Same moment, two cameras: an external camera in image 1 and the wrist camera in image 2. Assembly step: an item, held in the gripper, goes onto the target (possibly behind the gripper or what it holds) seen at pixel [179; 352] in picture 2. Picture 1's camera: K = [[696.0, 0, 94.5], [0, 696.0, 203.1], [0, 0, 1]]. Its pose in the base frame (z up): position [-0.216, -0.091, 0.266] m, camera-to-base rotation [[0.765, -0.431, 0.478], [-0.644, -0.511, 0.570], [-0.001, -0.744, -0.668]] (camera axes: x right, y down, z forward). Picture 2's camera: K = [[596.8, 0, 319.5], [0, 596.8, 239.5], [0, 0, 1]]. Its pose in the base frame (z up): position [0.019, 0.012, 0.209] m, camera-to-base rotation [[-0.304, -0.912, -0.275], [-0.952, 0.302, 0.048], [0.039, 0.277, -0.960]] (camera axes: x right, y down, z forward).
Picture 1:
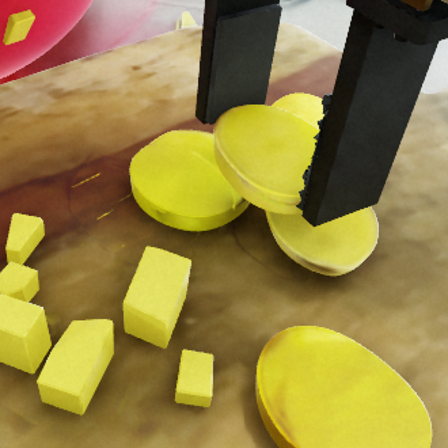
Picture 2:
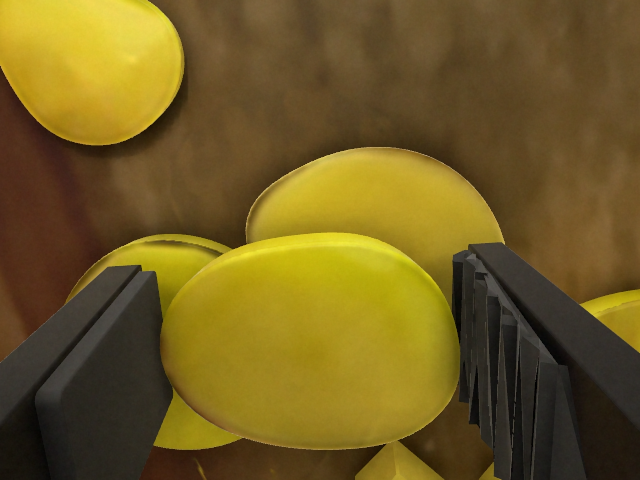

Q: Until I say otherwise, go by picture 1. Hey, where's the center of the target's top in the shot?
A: [193, 169]
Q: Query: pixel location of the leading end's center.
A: [271, 167]
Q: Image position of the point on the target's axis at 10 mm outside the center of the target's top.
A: [195, 150]
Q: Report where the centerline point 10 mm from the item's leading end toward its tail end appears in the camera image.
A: [275, 146]
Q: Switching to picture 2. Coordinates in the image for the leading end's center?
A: [311, 329]
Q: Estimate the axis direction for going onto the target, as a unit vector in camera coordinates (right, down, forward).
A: [-0.04, -0.28, 0.96]
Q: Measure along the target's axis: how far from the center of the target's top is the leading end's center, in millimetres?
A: 20 mm
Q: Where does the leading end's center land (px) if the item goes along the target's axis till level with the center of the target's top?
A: [308, 294]
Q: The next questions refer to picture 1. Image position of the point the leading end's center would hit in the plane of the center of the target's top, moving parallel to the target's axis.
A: [262, 205]
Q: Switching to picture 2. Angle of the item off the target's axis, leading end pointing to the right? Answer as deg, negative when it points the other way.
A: 1
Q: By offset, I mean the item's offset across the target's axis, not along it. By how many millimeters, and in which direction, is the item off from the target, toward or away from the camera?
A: 21 mm toward the camera
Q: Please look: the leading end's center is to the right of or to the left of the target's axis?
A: Right
